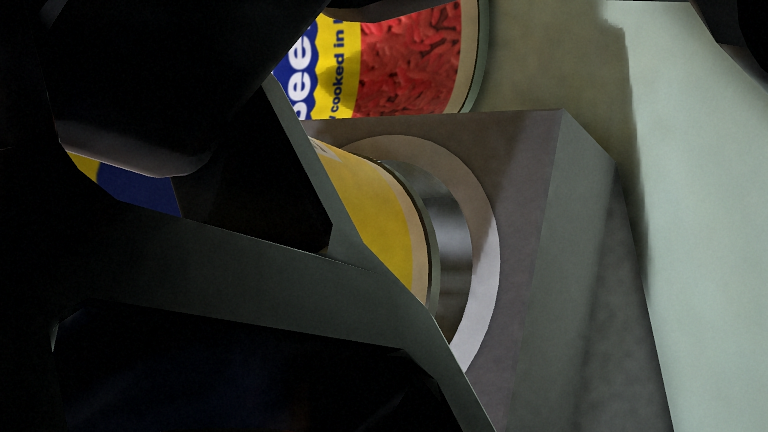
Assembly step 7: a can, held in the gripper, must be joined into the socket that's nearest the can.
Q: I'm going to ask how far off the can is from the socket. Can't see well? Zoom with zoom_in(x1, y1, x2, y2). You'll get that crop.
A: zoom_in(200, 22, 610, 432)
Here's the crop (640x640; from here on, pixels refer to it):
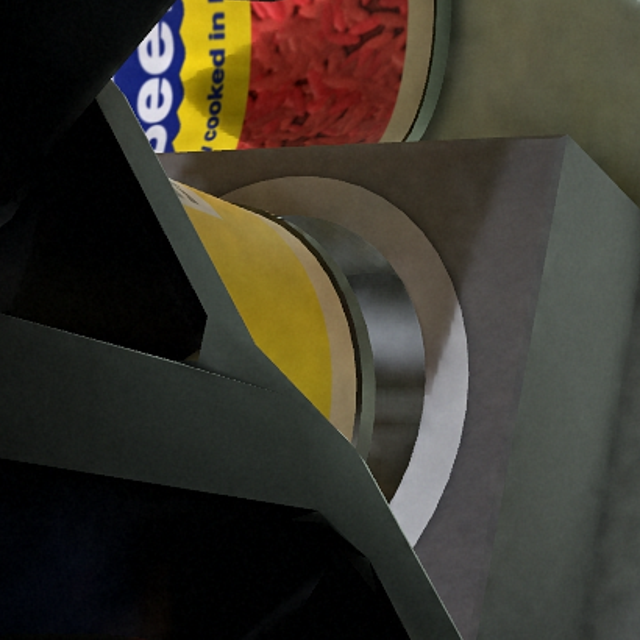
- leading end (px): x=199, y=409
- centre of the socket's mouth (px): x=246, y=404
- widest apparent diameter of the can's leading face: 419 px
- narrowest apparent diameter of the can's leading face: 318 px
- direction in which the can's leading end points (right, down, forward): [0.59, 0.19, 0.79]
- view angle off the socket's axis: 40°
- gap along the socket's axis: 8.2 mm
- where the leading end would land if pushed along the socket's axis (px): x=236, y=425

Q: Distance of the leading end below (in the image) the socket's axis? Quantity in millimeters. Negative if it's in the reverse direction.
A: +3.0

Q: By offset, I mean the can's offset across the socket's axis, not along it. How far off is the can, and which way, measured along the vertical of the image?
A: 3.0 mm toward the bottom

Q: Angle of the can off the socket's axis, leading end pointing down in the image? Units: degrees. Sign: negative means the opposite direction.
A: -7

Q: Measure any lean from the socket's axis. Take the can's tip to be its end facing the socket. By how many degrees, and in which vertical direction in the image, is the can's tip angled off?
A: 7° up
